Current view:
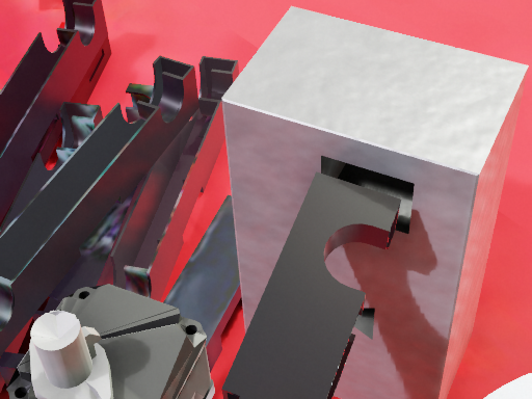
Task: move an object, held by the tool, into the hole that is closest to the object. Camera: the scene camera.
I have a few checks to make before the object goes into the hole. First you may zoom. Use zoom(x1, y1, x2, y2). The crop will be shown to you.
zoom(140, 69, 470, 399)
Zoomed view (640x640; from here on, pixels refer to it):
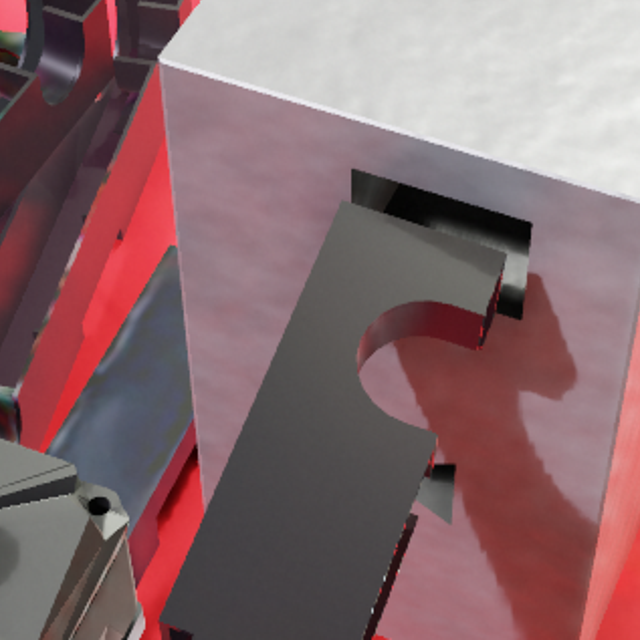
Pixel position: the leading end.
[419, 258]
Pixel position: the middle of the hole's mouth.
[437, 245]
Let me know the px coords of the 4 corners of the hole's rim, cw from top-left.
[351, 167], [532, 222], [521, 320], [351, 265]
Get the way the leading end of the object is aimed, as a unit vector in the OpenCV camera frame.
[0.37, -0.81, 0.46]
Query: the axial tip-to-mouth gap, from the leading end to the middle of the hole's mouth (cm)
0.5
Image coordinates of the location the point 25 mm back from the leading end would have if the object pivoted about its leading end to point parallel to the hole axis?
[361, 362]
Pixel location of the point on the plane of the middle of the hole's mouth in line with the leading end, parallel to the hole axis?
[431, 237]
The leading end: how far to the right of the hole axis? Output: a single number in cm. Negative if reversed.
-0.2
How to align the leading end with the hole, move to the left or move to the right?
right
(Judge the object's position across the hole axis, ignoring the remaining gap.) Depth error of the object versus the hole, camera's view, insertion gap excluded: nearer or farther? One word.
nearer
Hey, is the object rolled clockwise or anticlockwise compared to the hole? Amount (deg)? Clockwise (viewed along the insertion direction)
6° clockwise
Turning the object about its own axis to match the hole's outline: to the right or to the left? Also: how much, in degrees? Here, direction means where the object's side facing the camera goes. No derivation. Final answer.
6° left
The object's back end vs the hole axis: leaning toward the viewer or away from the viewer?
away
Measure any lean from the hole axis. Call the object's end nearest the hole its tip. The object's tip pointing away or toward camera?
toward
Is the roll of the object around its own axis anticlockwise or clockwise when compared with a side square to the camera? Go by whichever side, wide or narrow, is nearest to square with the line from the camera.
anticlockwise
